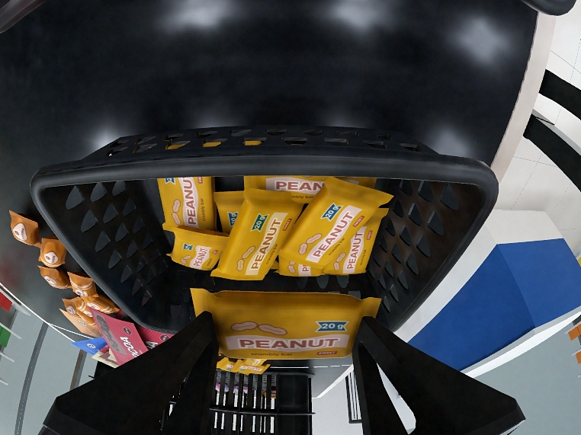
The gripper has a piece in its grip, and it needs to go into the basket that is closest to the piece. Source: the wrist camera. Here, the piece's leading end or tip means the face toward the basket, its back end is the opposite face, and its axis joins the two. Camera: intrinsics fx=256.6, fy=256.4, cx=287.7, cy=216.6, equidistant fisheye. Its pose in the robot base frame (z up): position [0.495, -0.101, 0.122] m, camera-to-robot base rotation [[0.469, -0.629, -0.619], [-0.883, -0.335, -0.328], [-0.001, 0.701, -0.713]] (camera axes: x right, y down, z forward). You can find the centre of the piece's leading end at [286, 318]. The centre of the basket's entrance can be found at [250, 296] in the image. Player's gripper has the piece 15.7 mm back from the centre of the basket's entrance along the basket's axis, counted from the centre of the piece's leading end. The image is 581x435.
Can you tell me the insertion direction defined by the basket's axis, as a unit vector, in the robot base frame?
[0.00, 0.00, -1.00]
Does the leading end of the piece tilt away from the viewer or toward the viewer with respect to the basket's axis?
Away
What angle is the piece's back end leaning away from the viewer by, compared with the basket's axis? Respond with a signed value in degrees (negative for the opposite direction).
-20
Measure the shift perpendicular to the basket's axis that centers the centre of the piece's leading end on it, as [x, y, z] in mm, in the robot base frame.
[-17.5, 10.7, 0.0]
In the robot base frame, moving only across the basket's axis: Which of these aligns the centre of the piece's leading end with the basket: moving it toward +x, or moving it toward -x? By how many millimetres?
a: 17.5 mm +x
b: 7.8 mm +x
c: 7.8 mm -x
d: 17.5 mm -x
d
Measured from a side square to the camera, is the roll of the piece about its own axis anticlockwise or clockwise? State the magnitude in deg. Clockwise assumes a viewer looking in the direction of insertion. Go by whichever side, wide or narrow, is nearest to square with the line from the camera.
0 degrees
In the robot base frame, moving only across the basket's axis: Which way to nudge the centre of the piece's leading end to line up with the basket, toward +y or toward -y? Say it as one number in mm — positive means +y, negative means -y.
+10.7
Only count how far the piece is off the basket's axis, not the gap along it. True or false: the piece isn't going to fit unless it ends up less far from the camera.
False
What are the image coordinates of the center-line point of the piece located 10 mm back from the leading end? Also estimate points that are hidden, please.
[286, 336]
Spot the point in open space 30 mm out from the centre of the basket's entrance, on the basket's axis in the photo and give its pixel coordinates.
[245, 355]
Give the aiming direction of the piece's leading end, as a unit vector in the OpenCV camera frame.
[0.00, -0.41, 0.91]
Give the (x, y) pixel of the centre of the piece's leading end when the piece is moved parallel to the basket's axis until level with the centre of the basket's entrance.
[286, 286]
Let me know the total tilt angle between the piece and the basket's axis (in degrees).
20 degrees
